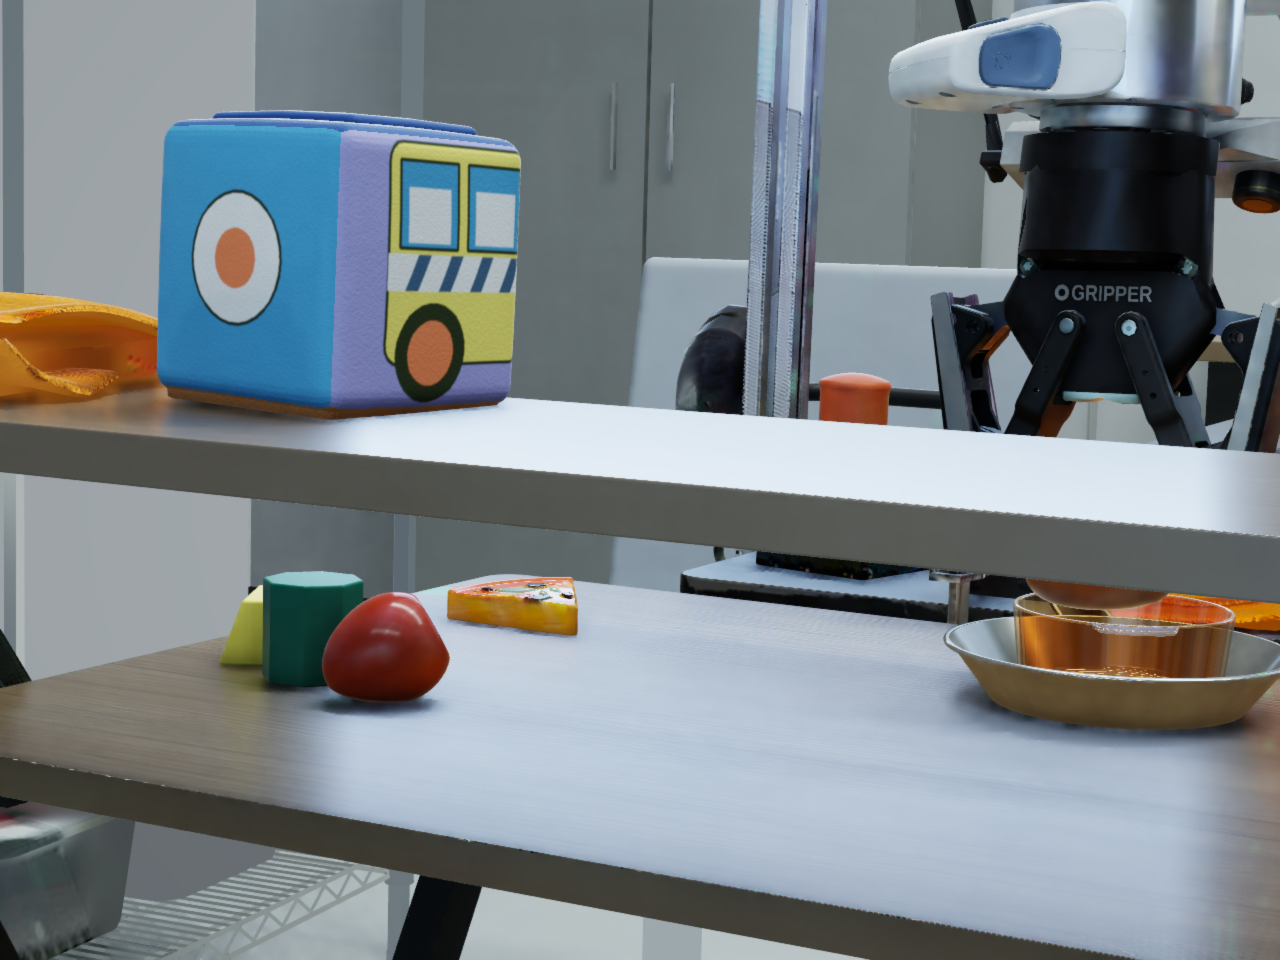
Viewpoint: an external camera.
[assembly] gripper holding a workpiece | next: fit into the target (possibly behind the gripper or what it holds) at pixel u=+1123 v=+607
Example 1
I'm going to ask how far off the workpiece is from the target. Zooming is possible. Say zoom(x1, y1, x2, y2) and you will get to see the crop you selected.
zoom(810, 390, 1270, 850)
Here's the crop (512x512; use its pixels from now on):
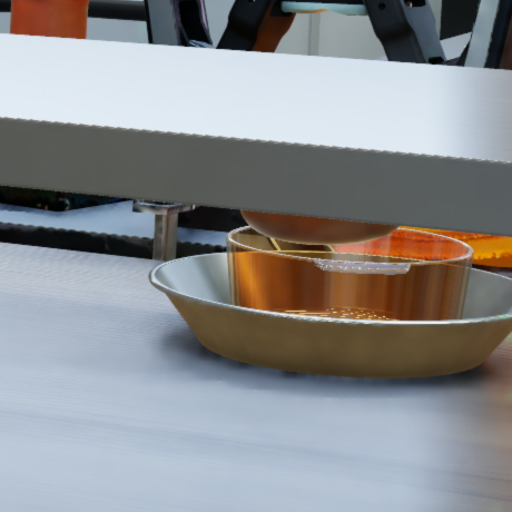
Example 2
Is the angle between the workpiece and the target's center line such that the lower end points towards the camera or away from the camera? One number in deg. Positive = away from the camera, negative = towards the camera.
7
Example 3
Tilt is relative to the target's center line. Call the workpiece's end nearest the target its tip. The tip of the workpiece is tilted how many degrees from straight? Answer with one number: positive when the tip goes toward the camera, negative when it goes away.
-7°
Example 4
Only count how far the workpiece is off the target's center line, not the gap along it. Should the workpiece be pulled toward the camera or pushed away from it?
pushed
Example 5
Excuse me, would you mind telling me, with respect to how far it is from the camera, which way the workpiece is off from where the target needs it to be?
Too near the camera
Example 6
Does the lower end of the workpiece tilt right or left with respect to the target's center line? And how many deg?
right, 1°
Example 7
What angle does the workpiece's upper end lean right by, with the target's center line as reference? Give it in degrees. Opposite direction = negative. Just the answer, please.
-1
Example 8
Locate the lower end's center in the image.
(321, 229)
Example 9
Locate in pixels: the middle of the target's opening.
(349, 242)
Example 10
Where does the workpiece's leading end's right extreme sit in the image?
(390, 232)
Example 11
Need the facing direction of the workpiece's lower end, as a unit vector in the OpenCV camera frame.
[0.02, 0.97, 0.23]
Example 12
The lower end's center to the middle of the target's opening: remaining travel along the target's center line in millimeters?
5.0 mm
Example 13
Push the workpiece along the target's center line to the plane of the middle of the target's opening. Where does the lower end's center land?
(320, 244)
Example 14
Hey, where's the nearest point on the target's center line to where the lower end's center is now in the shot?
(349, 227)
